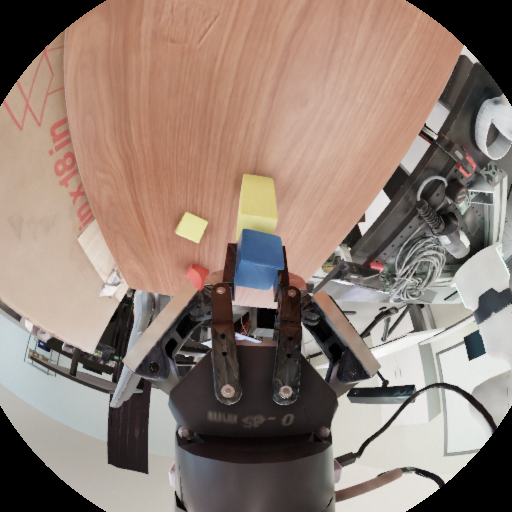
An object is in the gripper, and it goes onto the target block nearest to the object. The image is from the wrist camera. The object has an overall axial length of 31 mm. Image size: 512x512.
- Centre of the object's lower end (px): (256, 244)
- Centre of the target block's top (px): (256, 231)
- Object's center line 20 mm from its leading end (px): (256, 265)
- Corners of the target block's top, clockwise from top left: (239, 214), (279, 220), (270, 245), (235, 241)
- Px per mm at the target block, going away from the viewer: 0.9
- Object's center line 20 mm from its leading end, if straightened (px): (256, 266)
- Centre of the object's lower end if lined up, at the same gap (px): (256, 238)
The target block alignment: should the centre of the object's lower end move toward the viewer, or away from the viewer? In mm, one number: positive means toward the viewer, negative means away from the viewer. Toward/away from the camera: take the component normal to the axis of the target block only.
7.3
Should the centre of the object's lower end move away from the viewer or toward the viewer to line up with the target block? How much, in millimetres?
7.3 mm toward
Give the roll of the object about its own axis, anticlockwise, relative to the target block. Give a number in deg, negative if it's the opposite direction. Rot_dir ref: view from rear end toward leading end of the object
-8
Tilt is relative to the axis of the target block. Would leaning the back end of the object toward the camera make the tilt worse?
Yes
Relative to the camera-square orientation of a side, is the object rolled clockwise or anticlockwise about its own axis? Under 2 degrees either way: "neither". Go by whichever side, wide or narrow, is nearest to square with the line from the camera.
Clockwise
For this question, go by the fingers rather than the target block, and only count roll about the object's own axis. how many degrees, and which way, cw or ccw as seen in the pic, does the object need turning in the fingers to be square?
14° ccw
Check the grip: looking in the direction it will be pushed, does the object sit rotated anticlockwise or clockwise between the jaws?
It sits rotated clockwise between the jaws.
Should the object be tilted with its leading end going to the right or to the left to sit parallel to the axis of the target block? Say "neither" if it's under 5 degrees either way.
neither
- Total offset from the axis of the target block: 7.3 mm
